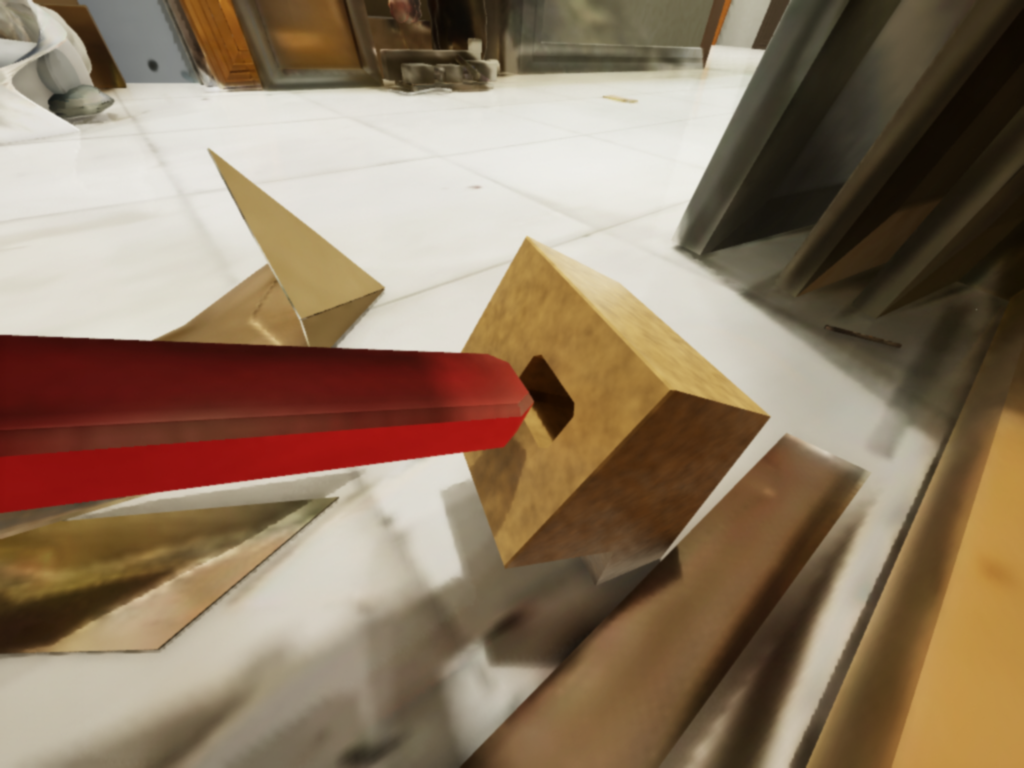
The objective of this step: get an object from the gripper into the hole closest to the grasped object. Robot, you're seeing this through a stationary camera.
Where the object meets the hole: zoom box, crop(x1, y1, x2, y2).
crop(140, 40, 710, 610)
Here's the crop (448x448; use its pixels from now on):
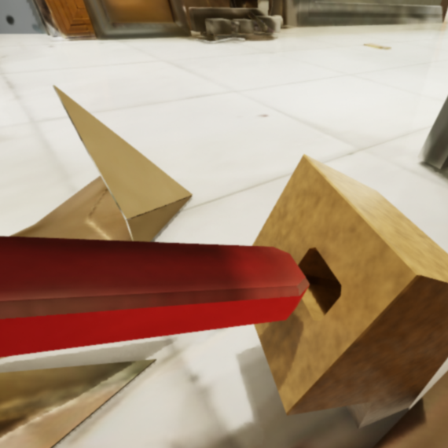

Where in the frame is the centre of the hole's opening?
(314,282)

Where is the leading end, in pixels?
(294,281)

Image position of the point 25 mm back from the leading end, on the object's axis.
(216,284)

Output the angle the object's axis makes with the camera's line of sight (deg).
55

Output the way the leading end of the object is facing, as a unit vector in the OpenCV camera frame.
[0.82, -0.01, 0.58]

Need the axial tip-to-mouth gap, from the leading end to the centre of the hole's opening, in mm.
5.8

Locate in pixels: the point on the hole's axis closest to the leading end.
(300,280)

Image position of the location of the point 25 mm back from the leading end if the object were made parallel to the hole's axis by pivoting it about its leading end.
(218,269)

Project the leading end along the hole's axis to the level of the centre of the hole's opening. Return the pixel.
(308,284)

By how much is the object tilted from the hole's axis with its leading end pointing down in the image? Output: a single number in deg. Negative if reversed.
-10

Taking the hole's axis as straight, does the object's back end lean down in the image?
Yes

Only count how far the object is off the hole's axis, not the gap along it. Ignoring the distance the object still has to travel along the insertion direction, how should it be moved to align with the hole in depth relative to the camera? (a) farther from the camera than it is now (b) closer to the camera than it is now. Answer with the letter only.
b

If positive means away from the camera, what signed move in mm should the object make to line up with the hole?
-3.0 mm

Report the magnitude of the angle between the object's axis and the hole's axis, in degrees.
10
